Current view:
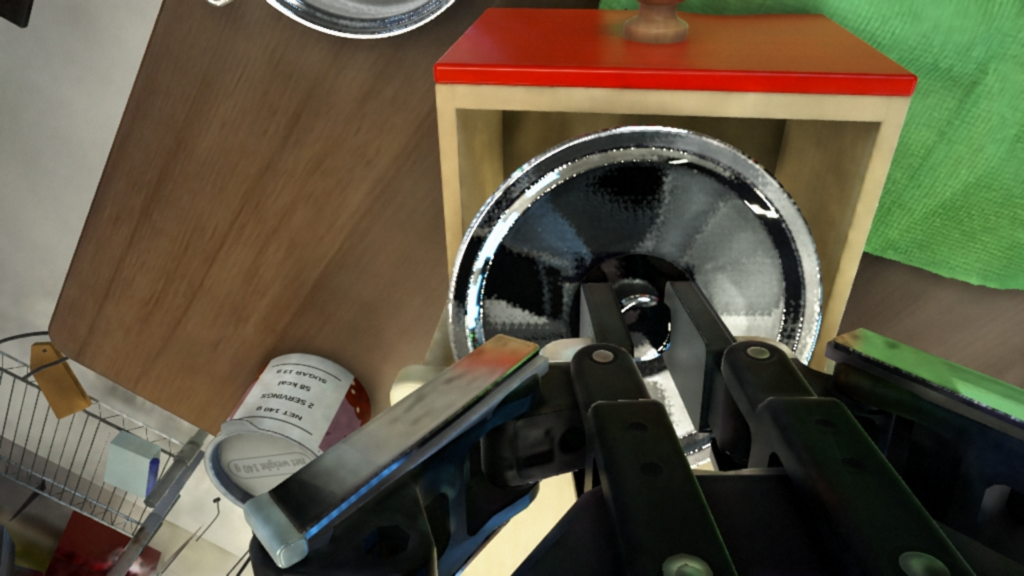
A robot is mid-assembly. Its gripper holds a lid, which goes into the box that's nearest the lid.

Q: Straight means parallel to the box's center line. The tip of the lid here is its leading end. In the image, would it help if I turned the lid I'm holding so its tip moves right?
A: Yes

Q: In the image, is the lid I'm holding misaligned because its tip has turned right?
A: No

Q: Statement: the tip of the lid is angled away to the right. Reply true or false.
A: false

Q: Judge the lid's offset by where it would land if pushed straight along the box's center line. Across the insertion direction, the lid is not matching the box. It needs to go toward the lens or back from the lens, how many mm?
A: Back from the lens, 7 mm.

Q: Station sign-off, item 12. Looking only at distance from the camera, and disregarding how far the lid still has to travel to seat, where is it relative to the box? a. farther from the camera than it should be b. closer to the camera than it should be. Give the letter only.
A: b

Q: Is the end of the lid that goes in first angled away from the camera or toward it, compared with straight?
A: away

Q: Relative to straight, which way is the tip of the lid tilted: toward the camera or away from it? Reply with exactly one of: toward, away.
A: away

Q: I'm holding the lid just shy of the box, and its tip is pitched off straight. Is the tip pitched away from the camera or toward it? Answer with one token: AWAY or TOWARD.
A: AWAY

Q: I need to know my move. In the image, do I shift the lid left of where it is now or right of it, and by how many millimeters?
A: Right of it, 2 mm

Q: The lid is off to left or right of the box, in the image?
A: Left

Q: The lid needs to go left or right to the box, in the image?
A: Right
